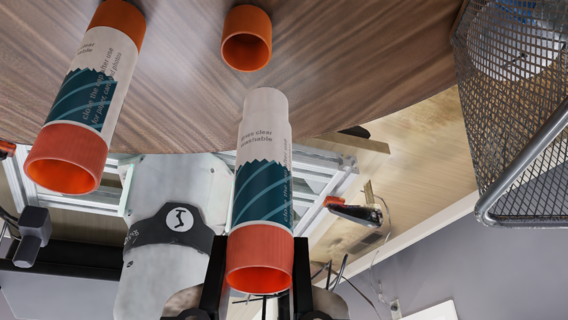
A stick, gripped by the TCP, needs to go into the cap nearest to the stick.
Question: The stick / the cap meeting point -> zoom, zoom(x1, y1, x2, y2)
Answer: zoom(30, 0, 350, 320)
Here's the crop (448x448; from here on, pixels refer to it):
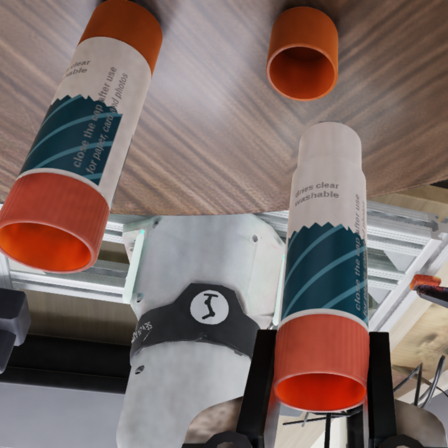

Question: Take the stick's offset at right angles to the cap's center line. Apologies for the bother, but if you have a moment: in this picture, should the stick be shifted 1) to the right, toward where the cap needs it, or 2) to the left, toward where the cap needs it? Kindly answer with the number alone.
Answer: 2

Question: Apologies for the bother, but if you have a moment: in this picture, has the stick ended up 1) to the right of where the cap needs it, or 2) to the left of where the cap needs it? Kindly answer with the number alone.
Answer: 1

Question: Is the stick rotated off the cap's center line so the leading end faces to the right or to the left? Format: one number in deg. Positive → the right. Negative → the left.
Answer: 1

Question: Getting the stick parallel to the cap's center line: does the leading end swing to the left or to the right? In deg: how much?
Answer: Left, 1 degree

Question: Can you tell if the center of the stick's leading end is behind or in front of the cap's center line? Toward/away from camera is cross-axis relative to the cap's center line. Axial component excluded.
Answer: Behind

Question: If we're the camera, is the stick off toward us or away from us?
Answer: away from us

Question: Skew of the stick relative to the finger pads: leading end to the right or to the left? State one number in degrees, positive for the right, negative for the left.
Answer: 0

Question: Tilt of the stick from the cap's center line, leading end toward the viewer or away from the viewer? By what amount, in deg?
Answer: Away, 4 degrees

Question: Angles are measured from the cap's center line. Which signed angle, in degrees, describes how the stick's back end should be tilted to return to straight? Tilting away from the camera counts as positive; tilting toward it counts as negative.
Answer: +4°
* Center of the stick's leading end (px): x=330, y=138
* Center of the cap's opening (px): x=302, y=74
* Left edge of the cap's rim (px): x=269, y=71
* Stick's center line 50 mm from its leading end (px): x=326, y=241
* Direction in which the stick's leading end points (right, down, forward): [0.00, -0.77, 0.64]
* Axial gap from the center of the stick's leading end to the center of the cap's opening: 12.4 mm
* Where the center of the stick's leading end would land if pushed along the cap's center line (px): x=331, y=116
